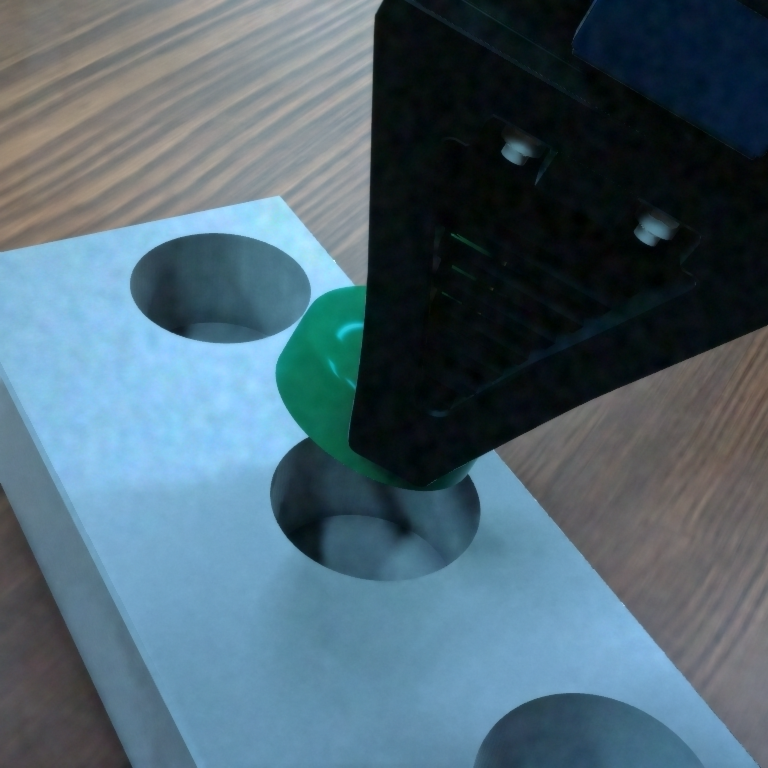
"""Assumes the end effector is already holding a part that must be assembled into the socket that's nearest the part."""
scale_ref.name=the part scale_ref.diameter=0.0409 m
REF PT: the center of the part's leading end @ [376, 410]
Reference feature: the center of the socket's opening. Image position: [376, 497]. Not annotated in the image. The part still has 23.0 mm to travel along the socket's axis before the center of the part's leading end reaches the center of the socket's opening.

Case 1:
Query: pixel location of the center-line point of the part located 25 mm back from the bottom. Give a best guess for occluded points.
[440, 308]
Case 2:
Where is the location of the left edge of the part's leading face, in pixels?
[276, 362]
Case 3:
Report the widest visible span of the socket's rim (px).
212 px
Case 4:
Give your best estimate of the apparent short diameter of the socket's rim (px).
154 px
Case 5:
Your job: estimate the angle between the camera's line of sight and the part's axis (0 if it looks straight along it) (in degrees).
57°
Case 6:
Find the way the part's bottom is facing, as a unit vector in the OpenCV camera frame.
[-0.46, 0.72, 0.52]
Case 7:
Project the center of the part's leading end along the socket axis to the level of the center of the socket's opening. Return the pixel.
[361, 495]
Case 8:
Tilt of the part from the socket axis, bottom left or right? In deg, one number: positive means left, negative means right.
+19
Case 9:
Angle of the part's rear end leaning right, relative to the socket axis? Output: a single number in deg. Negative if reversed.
+19
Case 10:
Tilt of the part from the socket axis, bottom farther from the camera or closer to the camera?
closer
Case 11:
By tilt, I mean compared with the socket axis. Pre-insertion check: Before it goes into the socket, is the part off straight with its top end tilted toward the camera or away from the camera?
Its top end is tilted 8° away from the camera.
